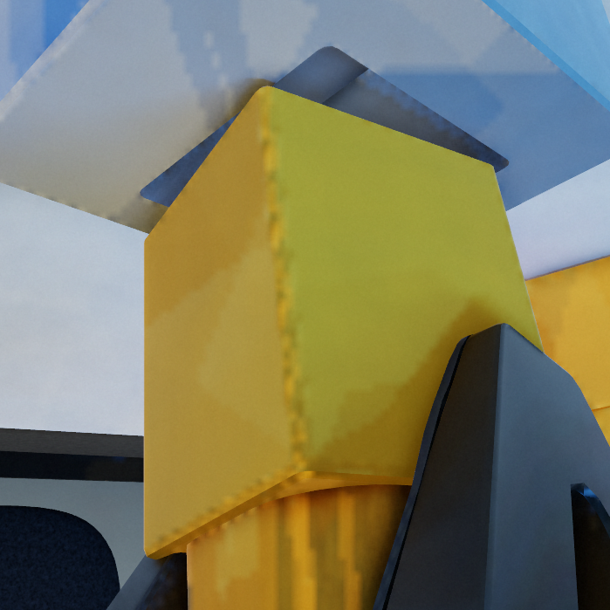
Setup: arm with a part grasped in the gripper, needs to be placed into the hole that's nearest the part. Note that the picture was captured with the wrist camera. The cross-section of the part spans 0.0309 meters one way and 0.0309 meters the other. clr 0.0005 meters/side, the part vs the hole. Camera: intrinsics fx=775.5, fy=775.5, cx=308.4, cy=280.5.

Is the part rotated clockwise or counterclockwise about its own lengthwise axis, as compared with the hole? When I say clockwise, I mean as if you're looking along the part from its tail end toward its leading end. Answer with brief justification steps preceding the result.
Across its leading end, its midline runs from [193, 171] to [413, 232]
Matched to the hole, that would run from [209, 155] to [396, 244]
So it's rolled about 12° counterclockwise
Answer: Counterclockwise
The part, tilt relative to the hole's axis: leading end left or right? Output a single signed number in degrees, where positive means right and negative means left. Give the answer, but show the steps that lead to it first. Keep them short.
Leading end at [312, 204]
30 mm back along its center line: [344, 450]
If it were straight, that would be at [340, 455]
The difference has a component of 4.9 px right
At about 9.92 px/mm, that's 4.9 / 9.92 = 0.5 mm
Its tail end leans asin(0.5 / 30) = 1° that way, so its leading end points left
Answer: -1
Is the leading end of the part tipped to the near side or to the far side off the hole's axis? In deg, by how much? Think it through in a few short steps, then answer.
Leading end at [312, 204]
30 mm back along its center line: [344, 450]
If it were straight, that would be at [340, 455]
The difference has a component of 3.5 px to the near side
At about 2.39 px/mm, that's 3.5 / 2.39 = 1.5 mm
Its tail end leans asin(1.5 / 30) = 3° that way, so its leading end points to the far side
Answer: Far side, 3 degrees
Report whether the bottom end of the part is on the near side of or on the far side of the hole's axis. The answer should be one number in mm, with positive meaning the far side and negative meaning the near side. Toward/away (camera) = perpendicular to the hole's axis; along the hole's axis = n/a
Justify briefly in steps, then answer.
Leading end at [312, 204], hole at [325, 178]
Gap along the axis ≈ 2.4 mm
Pushed straight in, it lands at [310, 187]
Its miss has a component of 7.0 px to the far side
Scale that way ≈ 4.64 px/mm
Offset = 7.0 / 4.64 = 1.5 mm
Answer: +1.5
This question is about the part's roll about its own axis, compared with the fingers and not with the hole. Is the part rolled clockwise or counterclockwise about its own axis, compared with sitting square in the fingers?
Counterclockwise
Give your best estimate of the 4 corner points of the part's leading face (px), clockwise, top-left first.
[261, 80], [497, 164], [346, 287], [140, 242]
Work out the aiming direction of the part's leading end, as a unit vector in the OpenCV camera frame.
[-0.10, -0.87, 0.49]
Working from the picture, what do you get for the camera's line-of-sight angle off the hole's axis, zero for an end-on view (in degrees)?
56 degrees
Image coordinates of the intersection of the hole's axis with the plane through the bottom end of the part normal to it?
[327, 196]
